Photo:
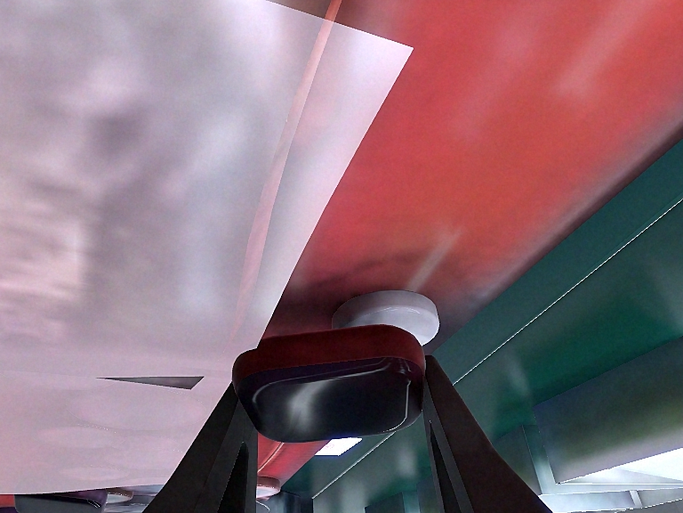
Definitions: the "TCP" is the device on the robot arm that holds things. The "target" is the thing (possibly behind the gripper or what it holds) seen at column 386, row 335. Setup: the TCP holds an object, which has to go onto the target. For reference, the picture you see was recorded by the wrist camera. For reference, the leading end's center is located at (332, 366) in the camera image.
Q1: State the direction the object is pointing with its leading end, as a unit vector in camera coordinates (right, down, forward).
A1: [-0.07, -0.73, 0.69]
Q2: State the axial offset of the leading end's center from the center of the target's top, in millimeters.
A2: 11 mm
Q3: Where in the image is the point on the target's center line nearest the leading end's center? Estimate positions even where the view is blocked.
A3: (391, 372)
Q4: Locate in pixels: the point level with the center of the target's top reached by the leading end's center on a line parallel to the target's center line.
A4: (329, 327)
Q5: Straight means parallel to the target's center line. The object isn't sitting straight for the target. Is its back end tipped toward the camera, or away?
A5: Toward
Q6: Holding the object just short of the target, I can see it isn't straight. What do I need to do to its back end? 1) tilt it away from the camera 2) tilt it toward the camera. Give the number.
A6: 1
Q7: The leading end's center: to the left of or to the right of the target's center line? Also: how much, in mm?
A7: left, 15 mm
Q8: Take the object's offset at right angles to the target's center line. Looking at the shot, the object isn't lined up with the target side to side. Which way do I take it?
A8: Right
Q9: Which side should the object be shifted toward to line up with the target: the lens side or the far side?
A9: the far side
